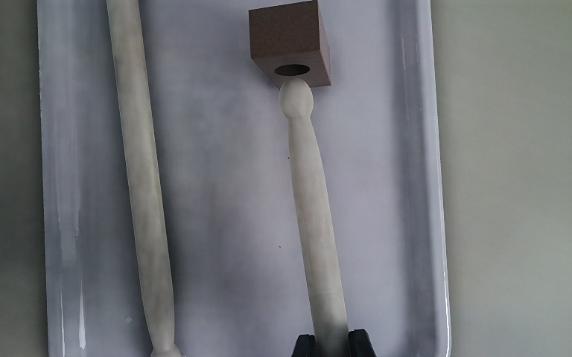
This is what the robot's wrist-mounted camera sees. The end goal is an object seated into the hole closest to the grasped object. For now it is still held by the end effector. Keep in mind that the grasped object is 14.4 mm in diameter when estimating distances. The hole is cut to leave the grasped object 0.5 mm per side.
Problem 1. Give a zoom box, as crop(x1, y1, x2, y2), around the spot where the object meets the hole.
crop(210, 0, 400, 190)
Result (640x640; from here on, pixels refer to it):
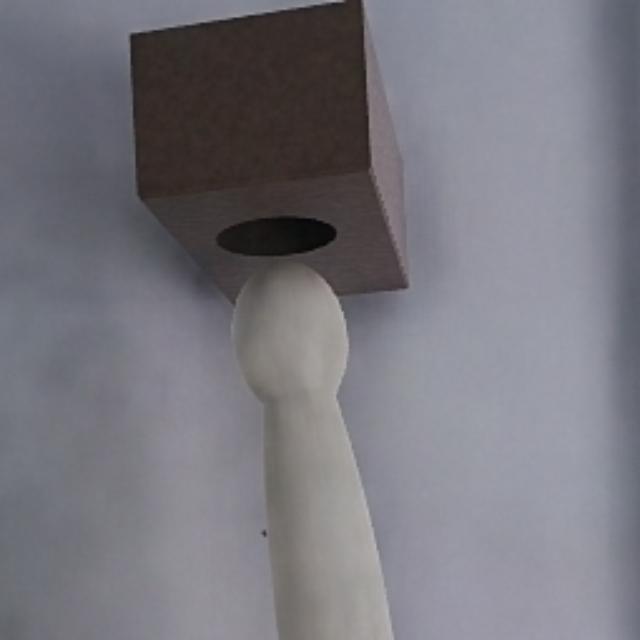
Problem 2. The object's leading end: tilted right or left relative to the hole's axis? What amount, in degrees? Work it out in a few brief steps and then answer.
Leading end at (277, 262)
30 mm back along its center line: (314, 498)
If it were straight, that would be at (290, 501)
The difference has a component of 23.9 px right
At about 8.05 px/mm, that's 23.9 / 8.05 = 3.0 mm
Its rear end leans asin(3.0 / 30) = 6° that way, so its leading end points left
=> left, 6°
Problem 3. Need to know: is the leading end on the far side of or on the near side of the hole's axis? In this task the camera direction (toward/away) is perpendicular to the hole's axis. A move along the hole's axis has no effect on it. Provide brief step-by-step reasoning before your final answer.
Leading end at (277, 262), hole at (276, 237)
Gap along the axis ≈ 4.0 mm
Pushed straight in, it lands at (276, 231)
Its miss has a component of 5.9 px to the near side
Scale that way ≈ 2.56 px/mm
Offset = 5.9 / 2.56 = 2.3 mm
=> near side
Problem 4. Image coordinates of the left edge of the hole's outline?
(216, 241)
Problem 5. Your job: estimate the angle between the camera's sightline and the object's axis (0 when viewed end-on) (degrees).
72°
